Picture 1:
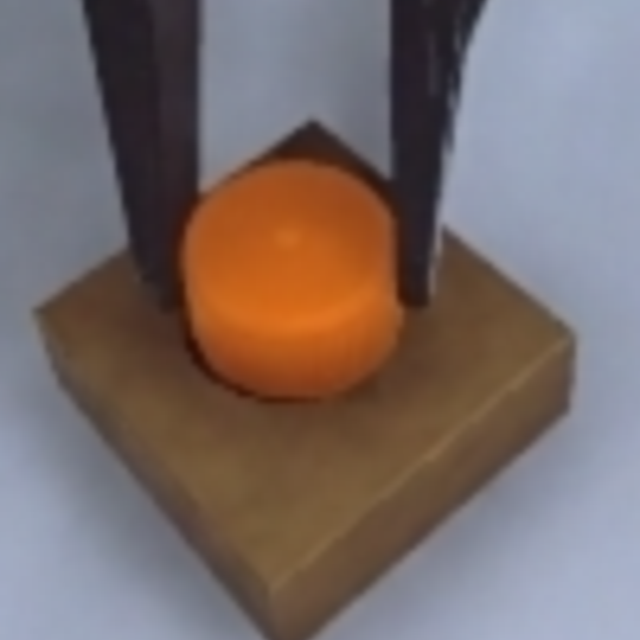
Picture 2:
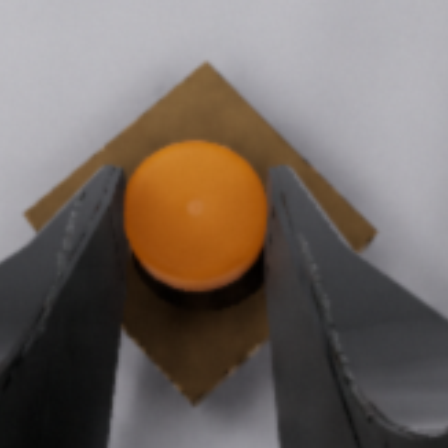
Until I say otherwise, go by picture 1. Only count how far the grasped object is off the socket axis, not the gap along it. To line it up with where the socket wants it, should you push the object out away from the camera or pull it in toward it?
Push out

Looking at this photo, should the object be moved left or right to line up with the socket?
It should be moved left.
